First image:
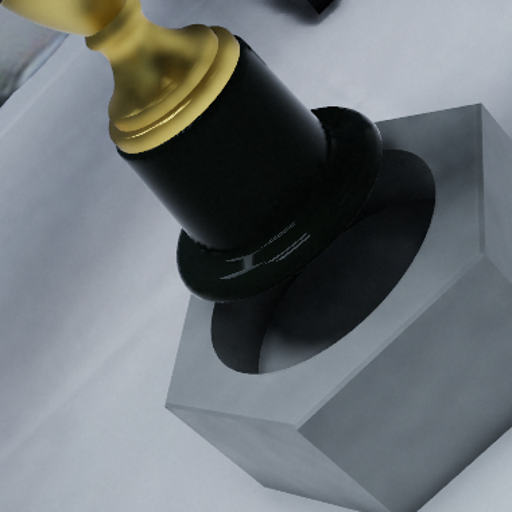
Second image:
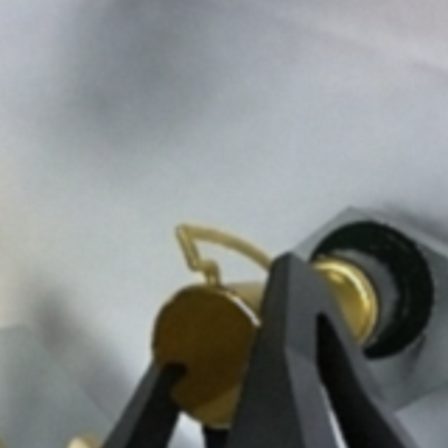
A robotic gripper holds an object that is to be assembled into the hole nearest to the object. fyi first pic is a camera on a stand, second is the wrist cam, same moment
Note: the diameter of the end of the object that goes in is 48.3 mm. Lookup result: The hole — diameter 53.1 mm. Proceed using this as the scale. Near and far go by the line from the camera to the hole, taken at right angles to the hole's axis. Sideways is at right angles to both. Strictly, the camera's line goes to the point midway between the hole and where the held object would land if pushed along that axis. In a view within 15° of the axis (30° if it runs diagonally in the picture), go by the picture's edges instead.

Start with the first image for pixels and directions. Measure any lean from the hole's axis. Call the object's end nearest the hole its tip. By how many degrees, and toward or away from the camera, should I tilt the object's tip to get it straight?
3 degrees, toward the camera.

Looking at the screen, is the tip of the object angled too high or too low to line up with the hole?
Too low

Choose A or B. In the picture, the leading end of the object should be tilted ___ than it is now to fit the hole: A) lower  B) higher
B

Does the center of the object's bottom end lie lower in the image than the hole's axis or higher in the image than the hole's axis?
Higher

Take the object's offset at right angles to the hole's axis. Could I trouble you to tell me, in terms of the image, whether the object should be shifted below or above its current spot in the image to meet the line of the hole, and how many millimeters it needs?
Below, 2 mm

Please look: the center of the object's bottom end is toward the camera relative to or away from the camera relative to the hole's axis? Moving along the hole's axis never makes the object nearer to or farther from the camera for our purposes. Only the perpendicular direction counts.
Away

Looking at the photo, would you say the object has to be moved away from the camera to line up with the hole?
No
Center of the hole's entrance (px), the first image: (316, 257)
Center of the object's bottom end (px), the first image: (277, 205)
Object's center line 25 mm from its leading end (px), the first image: (198, 117)
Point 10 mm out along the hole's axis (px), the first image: (282, 224)
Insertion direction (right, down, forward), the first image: [0.67, 0.58, 0.46]
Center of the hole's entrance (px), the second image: (355, 320)
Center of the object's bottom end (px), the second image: (367, 291)
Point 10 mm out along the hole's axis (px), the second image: (344, 324)
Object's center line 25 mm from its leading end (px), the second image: (339, 303)
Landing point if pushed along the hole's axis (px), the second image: (374, 289)
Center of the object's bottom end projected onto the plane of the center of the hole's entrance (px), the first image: (299, 227)

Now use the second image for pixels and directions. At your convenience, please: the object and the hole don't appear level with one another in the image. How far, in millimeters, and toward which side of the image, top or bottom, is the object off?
Toward the top, 9 mm

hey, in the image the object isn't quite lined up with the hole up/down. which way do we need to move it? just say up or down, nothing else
down
